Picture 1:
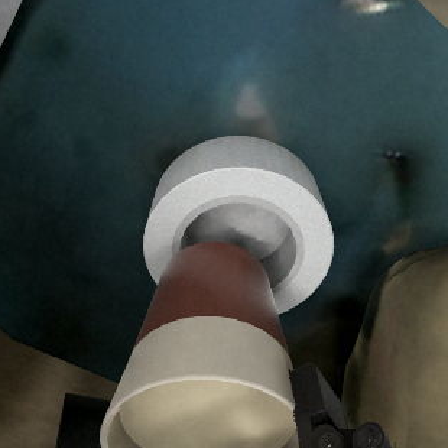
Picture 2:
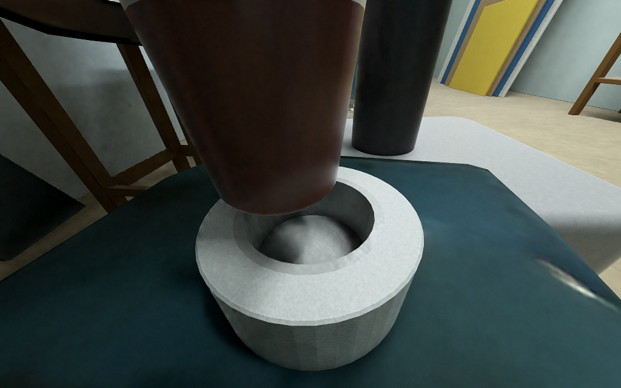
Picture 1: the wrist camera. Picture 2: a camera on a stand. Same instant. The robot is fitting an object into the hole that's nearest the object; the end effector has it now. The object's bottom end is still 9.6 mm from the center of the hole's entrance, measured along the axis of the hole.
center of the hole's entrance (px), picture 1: [237, 252]
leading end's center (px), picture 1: [214, 281]
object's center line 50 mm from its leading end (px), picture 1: [210, 378]
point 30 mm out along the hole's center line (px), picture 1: [239, 300]
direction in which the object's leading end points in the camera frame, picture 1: [0.03, -0.47, 0.88]
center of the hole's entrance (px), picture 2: [308, 209]
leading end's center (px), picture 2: [279, 182]
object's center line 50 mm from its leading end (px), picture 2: [256, 20]
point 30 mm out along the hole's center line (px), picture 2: [303, 136]
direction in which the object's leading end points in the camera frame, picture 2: [0.04, 0.83, 0.56]
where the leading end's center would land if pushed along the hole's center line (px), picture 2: [282, 201]
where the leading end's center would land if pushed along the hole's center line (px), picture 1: [215, 267]
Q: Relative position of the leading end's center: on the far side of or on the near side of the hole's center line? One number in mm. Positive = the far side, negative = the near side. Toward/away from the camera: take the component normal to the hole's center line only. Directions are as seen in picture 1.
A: +8.2
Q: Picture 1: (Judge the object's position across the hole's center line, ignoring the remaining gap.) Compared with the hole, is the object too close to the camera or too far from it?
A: Too far
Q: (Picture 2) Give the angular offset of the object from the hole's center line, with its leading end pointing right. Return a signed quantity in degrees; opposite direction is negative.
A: -1
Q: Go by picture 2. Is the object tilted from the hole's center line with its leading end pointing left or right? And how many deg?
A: left, 1°
